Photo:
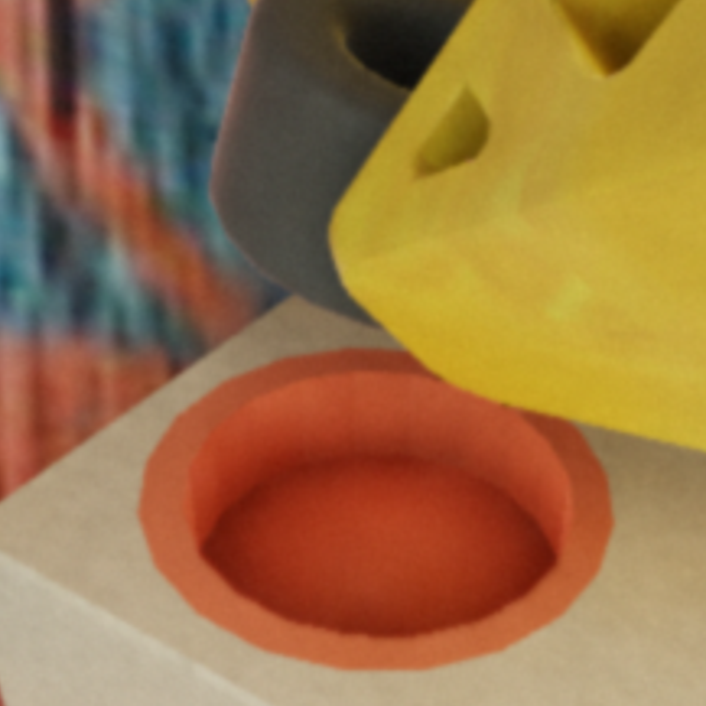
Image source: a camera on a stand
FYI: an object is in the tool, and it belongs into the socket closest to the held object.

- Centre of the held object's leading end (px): [395, 232]
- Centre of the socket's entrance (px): [383, 492]
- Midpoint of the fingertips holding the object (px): [341, 185]
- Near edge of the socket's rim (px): [381, 638]
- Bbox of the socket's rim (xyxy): [184, 372, 571, 636]
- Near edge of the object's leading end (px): [394, 343]
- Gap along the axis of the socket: 12.3 mm
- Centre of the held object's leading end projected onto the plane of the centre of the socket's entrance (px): [393, 370]
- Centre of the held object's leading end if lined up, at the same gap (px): [385, 353]
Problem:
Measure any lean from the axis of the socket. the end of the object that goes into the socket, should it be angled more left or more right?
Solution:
right
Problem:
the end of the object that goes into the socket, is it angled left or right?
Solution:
left
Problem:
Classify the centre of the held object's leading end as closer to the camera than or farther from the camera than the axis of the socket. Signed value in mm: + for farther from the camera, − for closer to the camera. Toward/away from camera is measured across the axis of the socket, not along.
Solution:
13.6
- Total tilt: 10°
